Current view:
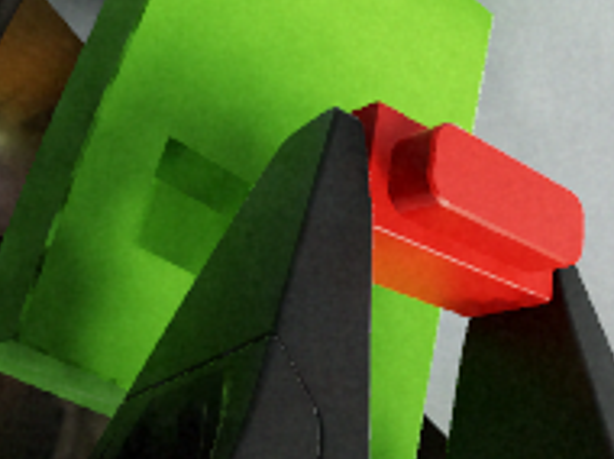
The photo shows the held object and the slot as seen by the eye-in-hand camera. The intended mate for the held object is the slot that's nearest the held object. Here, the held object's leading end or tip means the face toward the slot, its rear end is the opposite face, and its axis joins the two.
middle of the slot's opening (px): (251, 243)
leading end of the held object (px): (386, 232)
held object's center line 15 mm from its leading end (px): (470, 209)
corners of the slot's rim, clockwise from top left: (168, 135), (352, 242), (329, 341), (131, 243)
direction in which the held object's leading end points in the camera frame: [-0.73, 0.20, 0.65]
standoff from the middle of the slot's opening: 19 mm
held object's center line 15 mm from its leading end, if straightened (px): (472, 207)
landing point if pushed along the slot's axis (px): (296, 258)

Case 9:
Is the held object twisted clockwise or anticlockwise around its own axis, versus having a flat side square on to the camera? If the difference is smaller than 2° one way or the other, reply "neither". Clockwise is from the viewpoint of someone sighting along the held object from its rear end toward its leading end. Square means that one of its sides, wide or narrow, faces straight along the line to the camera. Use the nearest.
clockwise

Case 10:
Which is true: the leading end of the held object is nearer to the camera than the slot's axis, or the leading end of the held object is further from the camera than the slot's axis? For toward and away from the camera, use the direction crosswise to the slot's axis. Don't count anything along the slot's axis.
further

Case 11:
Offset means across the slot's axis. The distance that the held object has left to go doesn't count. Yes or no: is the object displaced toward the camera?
No

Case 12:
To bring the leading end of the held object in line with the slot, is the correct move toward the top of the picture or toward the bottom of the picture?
up

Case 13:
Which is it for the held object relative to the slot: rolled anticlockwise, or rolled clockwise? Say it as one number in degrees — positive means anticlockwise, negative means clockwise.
7

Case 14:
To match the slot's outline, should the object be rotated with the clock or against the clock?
with

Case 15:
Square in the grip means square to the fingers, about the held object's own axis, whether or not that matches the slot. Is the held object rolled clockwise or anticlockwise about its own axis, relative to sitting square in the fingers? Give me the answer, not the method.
anticlockwise

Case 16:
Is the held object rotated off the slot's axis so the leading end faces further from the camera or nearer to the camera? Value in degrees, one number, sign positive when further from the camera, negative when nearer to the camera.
1
